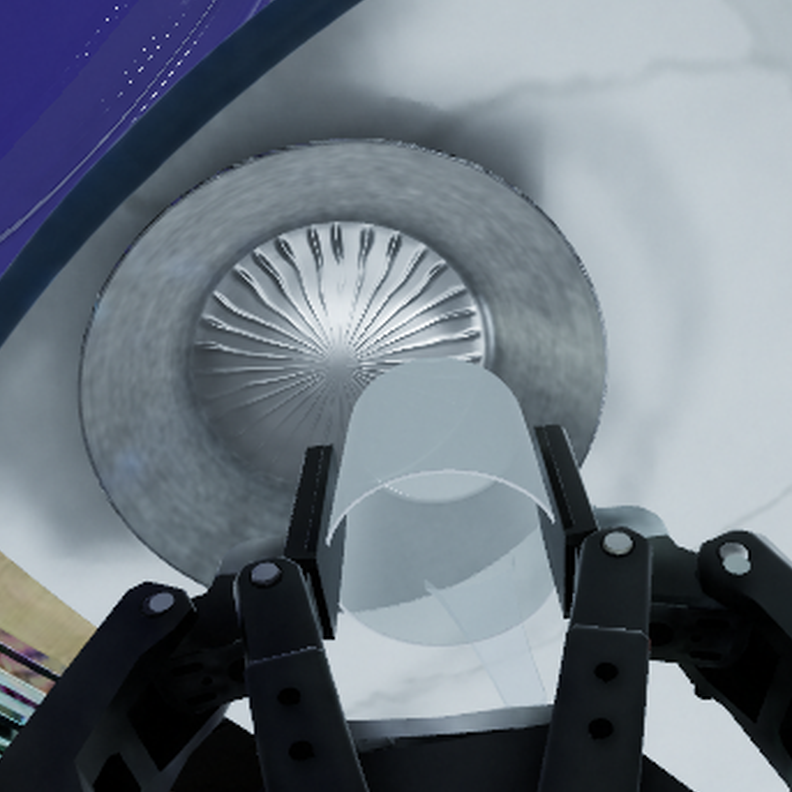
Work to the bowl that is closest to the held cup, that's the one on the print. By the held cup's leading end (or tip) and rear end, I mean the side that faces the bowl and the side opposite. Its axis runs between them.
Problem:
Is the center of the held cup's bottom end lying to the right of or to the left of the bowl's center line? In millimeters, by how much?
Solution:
18.4 mm right

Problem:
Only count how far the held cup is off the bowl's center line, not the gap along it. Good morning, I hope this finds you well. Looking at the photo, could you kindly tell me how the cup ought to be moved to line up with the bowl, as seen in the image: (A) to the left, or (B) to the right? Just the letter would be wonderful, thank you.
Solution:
A

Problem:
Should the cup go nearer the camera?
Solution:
Yes

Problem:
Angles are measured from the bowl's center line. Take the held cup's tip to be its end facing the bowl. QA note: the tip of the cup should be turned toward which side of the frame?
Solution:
Left

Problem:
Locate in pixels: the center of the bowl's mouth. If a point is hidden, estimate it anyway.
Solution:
[352, 417]

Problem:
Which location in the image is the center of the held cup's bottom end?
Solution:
[436, 433]

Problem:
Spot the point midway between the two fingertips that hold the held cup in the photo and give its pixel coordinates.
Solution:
[438, 468]

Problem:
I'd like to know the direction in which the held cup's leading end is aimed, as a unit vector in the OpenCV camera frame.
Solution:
[-0.04, -0.51, 0.86]

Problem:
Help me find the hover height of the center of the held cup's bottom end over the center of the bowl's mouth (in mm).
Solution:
4.0

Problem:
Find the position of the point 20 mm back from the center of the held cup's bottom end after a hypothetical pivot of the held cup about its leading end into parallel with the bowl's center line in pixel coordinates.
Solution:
[455, 479]
